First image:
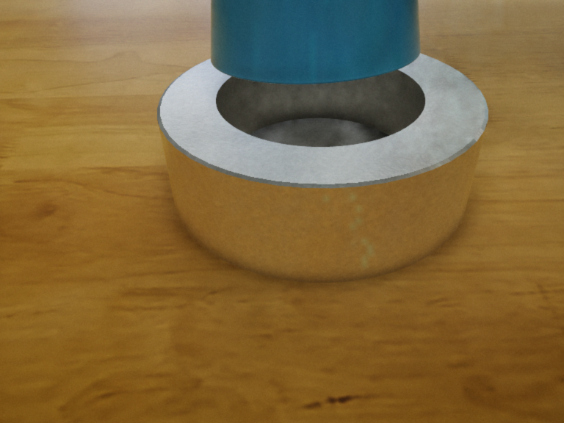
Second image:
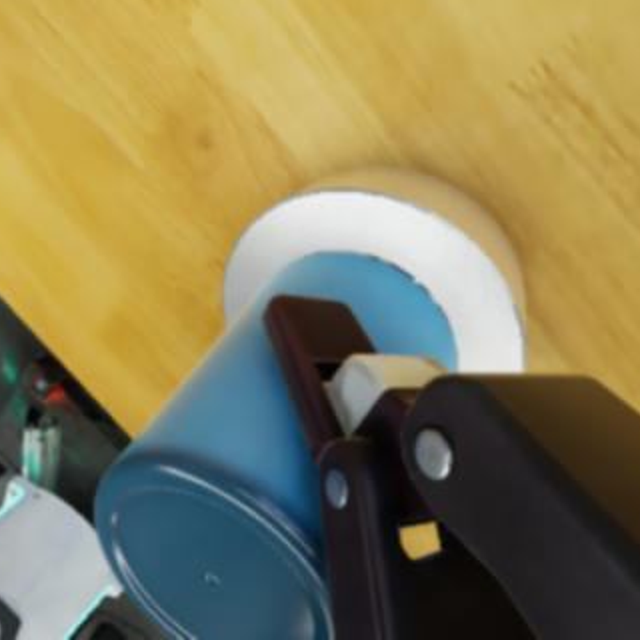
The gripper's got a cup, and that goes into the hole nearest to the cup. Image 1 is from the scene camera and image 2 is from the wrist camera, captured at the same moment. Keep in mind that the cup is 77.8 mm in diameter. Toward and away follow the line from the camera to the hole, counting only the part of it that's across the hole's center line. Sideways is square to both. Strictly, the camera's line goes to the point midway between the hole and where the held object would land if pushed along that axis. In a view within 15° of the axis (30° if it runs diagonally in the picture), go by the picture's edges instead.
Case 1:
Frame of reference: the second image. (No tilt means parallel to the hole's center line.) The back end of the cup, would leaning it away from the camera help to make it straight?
Yes
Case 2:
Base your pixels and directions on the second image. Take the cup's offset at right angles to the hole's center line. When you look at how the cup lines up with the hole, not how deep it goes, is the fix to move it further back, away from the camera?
Yes
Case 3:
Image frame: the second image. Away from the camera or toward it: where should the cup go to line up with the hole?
Away from it
